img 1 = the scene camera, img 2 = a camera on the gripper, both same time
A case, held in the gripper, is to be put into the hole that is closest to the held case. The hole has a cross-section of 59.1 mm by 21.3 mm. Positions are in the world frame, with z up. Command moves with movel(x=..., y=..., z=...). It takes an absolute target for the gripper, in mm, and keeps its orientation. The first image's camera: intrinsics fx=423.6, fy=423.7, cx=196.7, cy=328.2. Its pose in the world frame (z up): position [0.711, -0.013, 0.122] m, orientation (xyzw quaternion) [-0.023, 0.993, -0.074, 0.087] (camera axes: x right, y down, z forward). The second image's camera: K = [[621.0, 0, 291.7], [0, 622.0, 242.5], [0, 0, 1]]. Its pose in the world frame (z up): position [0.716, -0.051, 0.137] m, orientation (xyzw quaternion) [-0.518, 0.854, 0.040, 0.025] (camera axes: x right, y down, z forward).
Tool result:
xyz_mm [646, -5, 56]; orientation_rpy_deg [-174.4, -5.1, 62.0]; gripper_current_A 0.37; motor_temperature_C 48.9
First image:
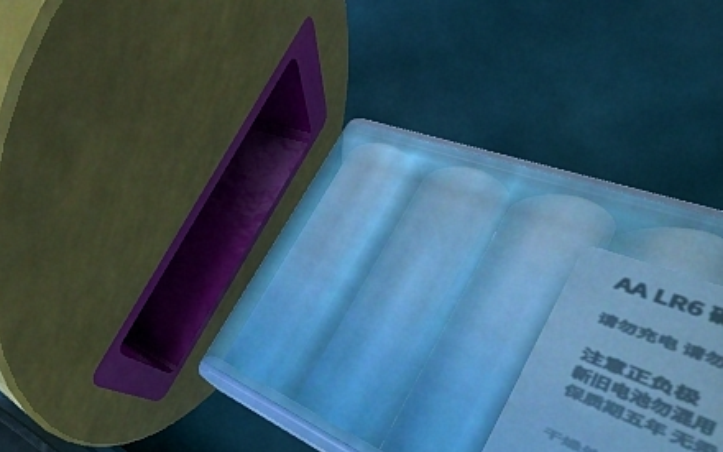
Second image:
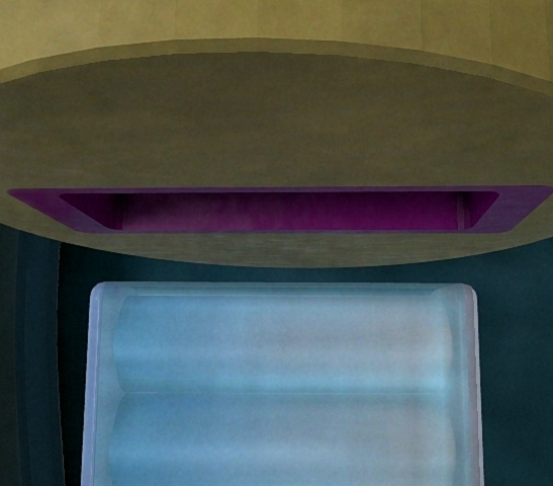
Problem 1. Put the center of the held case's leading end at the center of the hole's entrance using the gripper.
movel(x=656, y=-9, z=58)
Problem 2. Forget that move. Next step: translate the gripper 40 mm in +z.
movel(x=646, y=-5, z=96)
